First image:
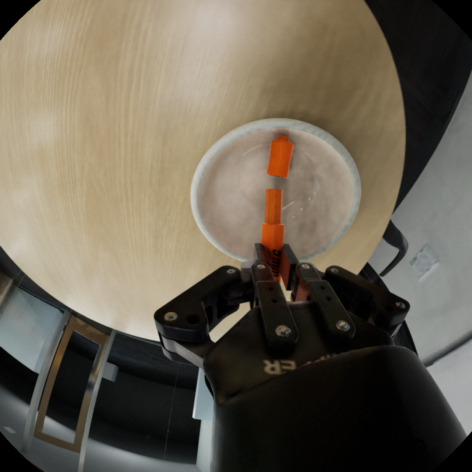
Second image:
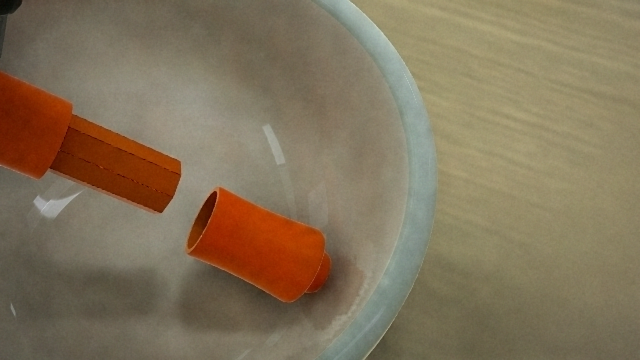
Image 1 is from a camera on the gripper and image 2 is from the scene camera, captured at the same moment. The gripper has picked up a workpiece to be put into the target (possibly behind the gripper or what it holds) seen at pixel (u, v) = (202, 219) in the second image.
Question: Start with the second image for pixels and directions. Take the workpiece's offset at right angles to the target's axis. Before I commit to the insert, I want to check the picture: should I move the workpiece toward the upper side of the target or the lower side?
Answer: Move it toward the lower side in the picture.
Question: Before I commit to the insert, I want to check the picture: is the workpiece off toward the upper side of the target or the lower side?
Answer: It's off toward the upper side in the picture.
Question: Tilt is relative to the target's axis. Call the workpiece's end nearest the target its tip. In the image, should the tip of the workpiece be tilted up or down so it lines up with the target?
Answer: down
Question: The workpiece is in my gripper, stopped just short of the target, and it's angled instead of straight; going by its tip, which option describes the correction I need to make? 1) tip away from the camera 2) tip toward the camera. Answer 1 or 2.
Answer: 2
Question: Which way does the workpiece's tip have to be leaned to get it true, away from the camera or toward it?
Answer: Toward
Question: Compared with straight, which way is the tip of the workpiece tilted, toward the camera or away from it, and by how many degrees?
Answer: Away from the camera, 10.5°
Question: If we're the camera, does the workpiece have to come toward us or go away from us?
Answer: away from us
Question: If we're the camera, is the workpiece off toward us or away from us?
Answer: toward us
